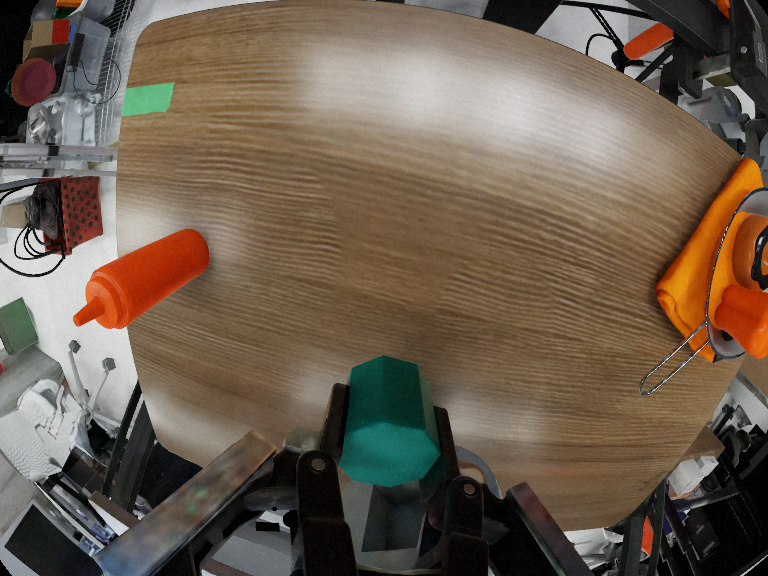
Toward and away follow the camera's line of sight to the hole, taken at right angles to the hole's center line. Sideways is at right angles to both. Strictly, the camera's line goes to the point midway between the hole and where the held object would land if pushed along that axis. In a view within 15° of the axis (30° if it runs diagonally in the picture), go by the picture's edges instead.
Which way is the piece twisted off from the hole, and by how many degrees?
Counterclockwise, 4.5°

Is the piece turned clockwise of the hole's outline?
No.

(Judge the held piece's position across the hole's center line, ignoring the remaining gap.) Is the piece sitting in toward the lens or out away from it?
out

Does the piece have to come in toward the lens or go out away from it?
in

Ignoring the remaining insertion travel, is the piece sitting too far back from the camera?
Yes.

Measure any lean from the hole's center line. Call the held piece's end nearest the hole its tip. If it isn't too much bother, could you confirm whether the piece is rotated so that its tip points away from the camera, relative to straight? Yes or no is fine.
Yes

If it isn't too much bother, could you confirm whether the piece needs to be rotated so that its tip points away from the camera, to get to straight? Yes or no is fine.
No

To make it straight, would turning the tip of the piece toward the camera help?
Yes

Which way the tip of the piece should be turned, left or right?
It should be turned to the left.

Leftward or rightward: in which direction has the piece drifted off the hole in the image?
Rightward

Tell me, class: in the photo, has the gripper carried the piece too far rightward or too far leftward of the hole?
It has carried it too far rightward.
